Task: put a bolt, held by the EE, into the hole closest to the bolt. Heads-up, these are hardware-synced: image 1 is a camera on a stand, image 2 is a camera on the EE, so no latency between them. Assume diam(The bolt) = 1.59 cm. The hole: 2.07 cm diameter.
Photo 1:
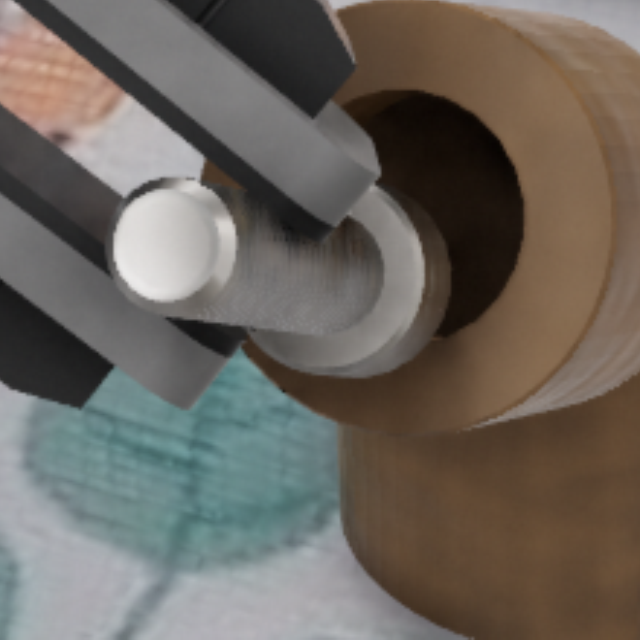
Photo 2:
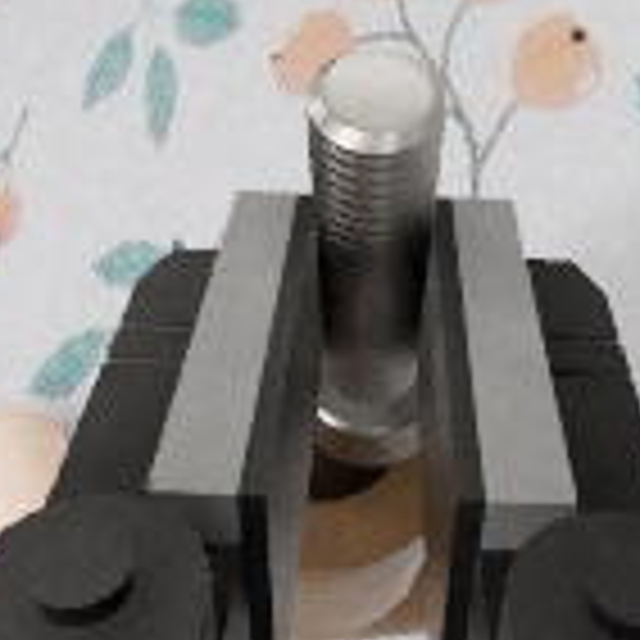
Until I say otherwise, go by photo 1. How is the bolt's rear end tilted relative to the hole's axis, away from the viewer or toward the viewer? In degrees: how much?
Toward, 3.1°
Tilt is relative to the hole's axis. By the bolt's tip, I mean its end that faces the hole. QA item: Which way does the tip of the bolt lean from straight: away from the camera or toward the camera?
The tip leans 3.1° away from the camera.
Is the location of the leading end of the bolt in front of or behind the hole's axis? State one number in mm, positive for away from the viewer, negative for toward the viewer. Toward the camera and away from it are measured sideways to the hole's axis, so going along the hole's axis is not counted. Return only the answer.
3.3
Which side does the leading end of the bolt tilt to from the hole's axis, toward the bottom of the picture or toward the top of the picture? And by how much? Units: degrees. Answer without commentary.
Down, 4.3°
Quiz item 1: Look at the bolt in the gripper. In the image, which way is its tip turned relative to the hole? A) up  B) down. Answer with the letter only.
B
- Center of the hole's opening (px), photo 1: (400, 216)
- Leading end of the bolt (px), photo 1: (358, 279)
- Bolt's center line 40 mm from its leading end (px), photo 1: (208, 252)
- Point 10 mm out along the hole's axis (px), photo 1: (362, 218)
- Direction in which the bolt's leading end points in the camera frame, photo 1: [0.35, 0.13, 0.93]
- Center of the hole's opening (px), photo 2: (317, 415)
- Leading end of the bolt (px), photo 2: (369, 403)
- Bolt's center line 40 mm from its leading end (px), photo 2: (374, 178)
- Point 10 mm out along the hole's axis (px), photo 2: (322, 374)
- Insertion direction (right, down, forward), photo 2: [-0.10, 0.49, 0.87]
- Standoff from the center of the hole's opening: 2.1 mm
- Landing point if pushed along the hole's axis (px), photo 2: (367, 412)
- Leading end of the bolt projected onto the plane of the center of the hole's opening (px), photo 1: (366, 278)
